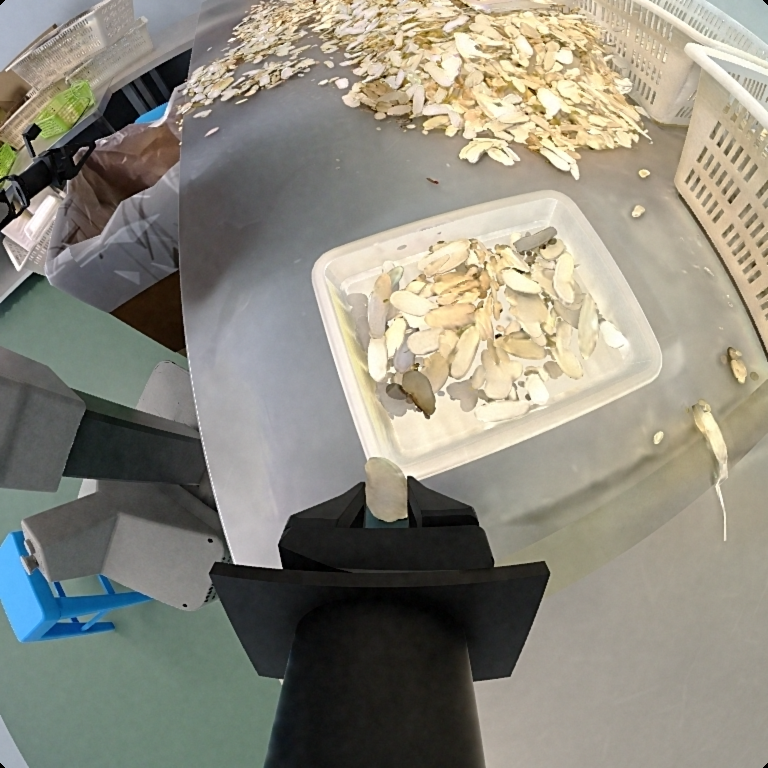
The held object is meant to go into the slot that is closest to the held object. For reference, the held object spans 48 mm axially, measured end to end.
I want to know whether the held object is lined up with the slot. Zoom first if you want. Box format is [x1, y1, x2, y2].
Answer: [330, 430, 460, 560]
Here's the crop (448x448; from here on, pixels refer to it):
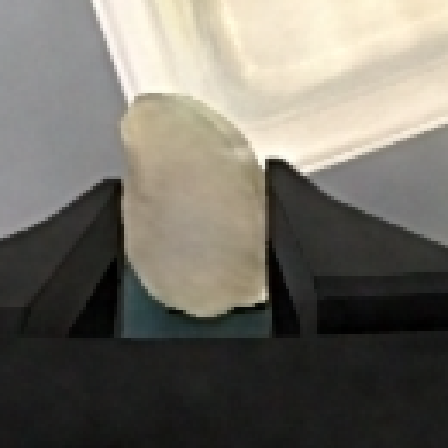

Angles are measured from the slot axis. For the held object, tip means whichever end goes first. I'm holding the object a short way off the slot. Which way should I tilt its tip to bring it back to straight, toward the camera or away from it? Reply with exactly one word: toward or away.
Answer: toward

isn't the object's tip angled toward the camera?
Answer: no
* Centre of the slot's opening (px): (245, 304)
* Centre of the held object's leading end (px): (214, 313)
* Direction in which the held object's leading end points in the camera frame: [0.15, 0.89, 0.43]
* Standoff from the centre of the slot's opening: 1 mm
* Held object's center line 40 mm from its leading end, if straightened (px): (175, 105)
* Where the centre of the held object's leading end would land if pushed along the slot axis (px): (215, 318)
